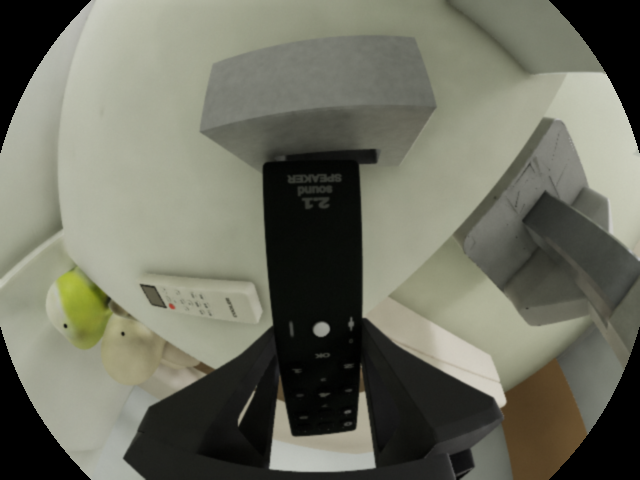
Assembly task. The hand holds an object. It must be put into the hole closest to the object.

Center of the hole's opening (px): [328, 159]
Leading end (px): [310, 163]
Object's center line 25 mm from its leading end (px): [312, 220]
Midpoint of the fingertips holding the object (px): [319, 331]
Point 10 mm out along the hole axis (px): [329, 181]
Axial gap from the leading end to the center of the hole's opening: 2 mm
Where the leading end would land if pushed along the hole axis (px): [310, 159]
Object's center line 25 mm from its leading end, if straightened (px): [312, 220]

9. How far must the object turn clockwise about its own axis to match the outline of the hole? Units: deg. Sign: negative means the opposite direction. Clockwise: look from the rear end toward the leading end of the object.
-14

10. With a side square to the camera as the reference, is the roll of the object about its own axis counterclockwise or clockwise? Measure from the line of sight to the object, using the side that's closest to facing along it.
Clockwise

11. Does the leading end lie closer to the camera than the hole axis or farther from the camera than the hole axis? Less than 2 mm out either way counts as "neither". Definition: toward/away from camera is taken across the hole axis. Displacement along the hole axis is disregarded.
neither

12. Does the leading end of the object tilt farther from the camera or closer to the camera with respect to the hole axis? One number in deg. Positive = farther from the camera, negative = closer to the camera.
-5

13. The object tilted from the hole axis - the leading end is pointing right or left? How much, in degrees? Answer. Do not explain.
0°

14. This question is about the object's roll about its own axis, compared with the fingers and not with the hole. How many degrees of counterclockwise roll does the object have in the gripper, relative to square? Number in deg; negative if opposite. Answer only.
-6
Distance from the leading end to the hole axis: 8 mm
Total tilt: 5°
